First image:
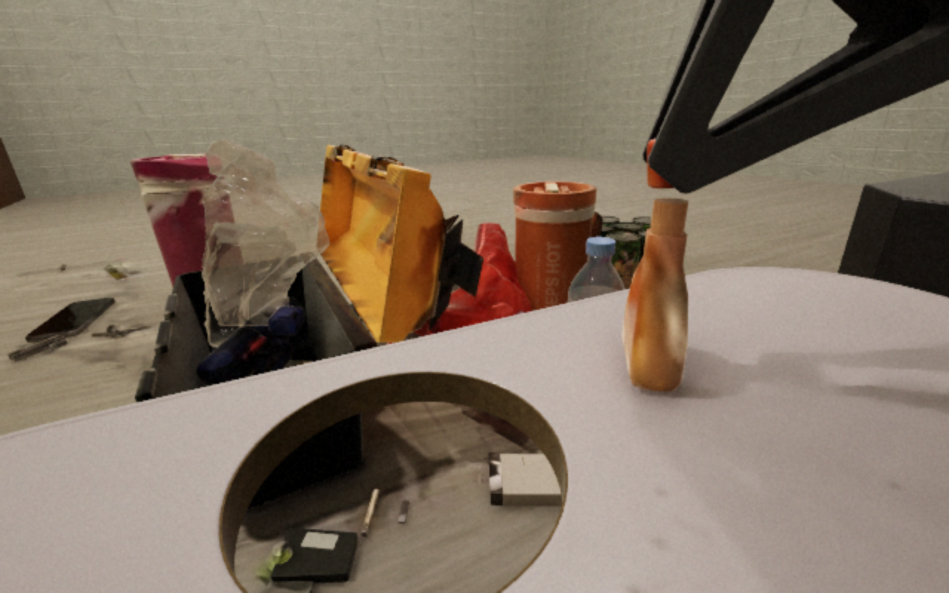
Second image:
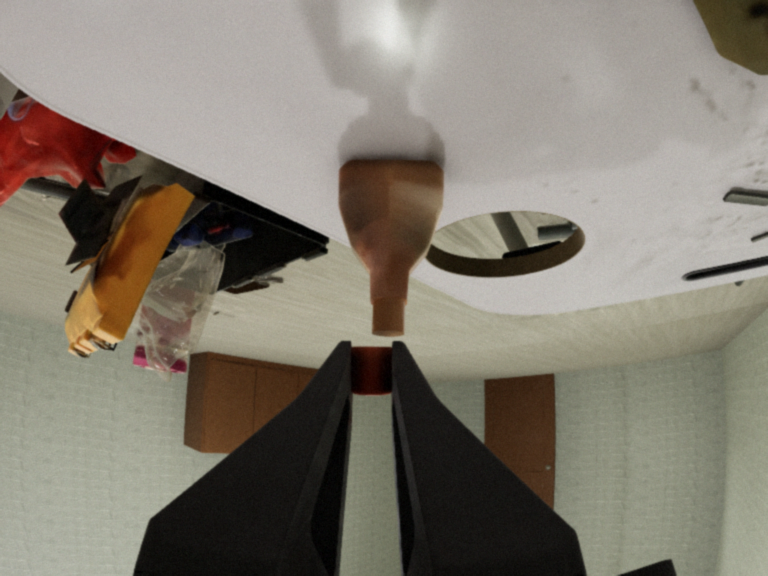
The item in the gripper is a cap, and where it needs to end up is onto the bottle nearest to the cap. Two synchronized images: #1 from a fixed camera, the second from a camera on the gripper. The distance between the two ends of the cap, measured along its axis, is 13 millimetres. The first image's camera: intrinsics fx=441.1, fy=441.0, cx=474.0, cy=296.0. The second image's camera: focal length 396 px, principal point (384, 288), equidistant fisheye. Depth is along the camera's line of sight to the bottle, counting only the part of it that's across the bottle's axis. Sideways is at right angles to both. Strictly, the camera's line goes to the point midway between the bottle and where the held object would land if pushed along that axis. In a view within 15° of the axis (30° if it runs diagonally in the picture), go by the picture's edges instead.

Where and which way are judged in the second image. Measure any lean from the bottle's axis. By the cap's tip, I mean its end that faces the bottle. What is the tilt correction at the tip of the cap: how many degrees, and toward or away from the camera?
8° away from the camera
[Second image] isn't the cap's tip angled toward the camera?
yes
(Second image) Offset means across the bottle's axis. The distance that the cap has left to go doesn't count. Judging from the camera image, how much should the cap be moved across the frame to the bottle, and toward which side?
5 mm toward the right
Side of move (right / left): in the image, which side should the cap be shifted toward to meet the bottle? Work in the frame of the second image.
Right
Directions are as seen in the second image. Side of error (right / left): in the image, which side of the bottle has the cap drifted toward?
Left
